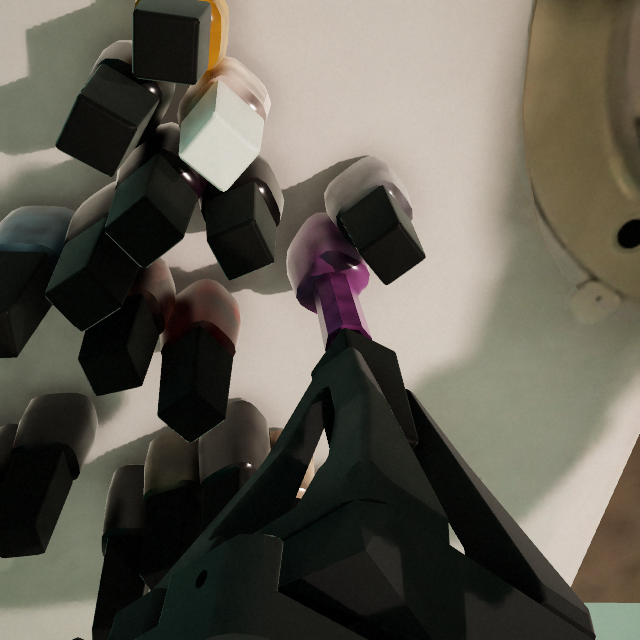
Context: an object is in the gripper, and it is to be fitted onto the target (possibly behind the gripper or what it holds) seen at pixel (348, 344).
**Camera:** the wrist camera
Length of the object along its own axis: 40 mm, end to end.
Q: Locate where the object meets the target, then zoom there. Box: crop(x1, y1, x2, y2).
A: crop(290, 310, 410, 430)
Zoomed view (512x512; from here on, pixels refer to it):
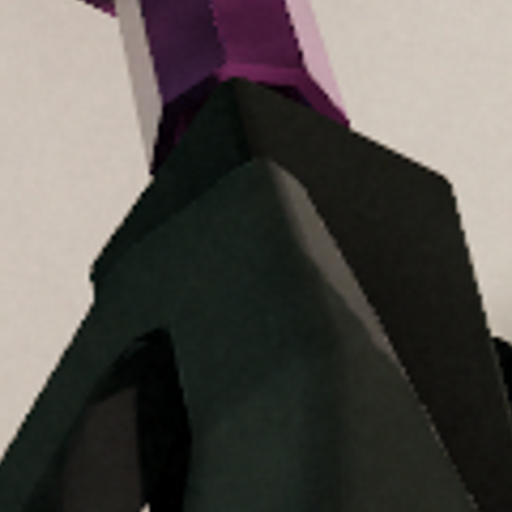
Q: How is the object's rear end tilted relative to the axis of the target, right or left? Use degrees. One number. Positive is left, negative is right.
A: 0
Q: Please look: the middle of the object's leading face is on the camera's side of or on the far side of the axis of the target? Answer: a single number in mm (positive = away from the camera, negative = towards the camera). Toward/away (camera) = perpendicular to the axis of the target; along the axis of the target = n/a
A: 1.5
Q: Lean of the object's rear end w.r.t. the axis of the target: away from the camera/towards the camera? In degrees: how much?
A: 0 degrees
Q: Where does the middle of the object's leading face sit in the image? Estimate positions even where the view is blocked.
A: x=270, y=230
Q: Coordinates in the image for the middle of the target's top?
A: x=248, y=147
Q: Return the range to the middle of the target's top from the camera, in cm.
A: 20.5 cm
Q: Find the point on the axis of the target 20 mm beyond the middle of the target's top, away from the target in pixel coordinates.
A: x=290, y=305
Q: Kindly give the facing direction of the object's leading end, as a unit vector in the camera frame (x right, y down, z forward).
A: [-0.10, -0.50, 0.86]
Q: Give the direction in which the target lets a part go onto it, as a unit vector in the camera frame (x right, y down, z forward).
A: [-0.10, -0.50, 0.86]
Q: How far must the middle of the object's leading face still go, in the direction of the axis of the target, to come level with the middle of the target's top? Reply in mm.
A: 8.7 mm
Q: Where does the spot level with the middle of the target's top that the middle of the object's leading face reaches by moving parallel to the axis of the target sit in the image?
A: x=252, y=164
